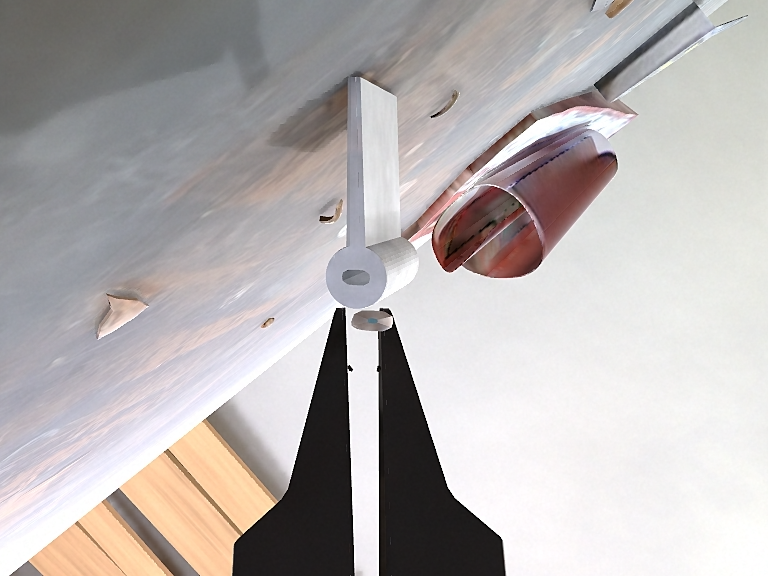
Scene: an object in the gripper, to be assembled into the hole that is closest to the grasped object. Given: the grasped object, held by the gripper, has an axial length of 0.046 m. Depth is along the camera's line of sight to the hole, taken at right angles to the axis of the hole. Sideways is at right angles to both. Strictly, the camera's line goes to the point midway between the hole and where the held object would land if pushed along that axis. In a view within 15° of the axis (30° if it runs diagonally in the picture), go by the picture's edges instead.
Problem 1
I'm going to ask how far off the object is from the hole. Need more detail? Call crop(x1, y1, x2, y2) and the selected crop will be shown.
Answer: crop(190, 190, 500, 500)
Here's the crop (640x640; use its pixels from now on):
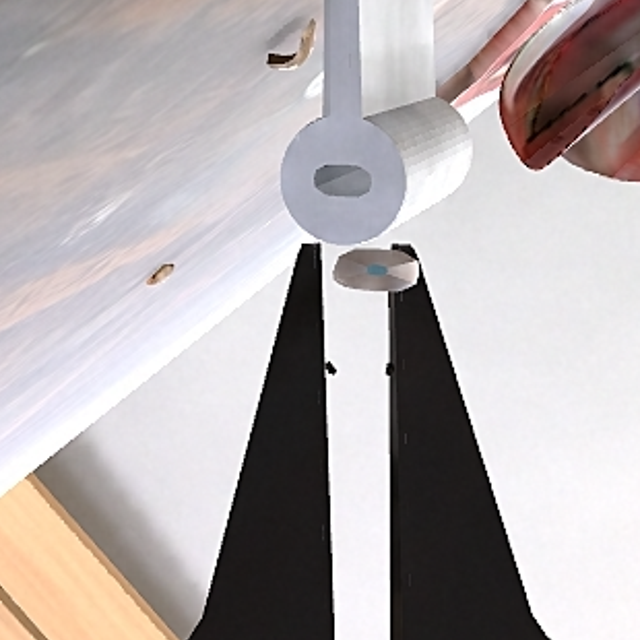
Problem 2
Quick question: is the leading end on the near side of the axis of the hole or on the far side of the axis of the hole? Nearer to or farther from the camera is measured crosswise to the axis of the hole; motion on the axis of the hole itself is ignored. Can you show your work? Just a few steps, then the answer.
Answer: Leading end at (361, 274), hole at (342, 180)
Gap along the axis ≈ 22.7 mm
Pushed straight in, it lands at (422, 233)
Its miss has a component of 45.7 px to the near side
Scale that way ≈ 10.26 px/mm
Offset = 45.7 / 10.26 = 4.5 mm
=> Near side
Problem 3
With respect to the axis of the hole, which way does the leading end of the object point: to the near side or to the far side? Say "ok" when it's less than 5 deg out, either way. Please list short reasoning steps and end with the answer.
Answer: Leading end at (361, 274)
30 mm back along its center line: (369, 270)
If it were straight, that would be at (237, 357)
The difference has a component of 147.8 px to the near side
At about 15.44 px/mm, that's 147.8 / 15.44 = 9.6 mm
Its back end leans asin(9.6 / 30) = 19° that way, so its leading end points to the far side
=> Far side
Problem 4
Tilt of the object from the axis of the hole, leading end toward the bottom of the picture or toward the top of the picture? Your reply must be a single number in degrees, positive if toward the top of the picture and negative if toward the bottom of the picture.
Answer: -2
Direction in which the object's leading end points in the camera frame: [-0.04, 0.05, 1.00]
